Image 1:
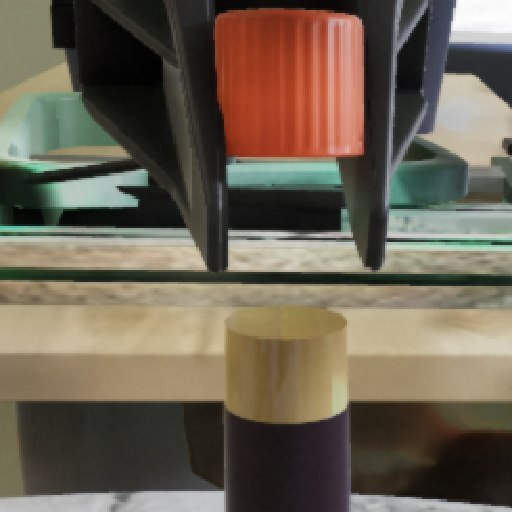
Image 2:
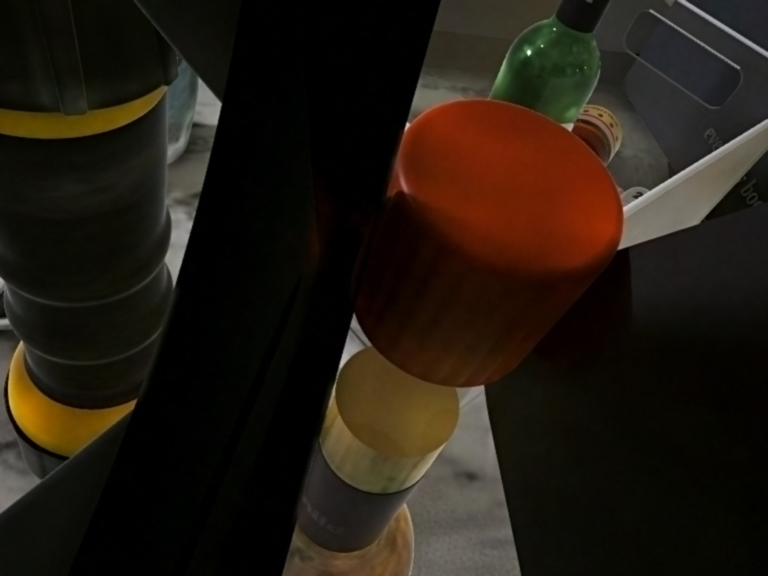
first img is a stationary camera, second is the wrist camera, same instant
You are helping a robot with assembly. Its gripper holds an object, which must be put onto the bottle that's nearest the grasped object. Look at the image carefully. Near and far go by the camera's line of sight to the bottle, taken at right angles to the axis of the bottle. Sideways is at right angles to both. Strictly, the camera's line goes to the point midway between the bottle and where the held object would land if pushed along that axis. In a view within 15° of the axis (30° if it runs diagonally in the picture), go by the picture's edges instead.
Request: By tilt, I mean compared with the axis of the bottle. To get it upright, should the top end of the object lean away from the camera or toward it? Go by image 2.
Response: away
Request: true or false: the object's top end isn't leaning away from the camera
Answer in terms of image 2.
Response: true
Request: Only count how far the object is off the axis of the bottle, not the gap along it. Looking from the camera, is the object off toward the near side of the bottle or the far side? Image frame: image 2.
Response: Near side
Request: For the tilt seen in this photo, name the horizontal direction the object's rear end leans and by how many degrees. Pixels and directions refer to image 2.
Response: Right, 2°
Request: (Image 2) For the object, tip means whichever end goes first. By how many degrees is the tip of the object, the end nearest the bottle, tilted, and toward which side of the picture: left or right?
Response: 2° to the left
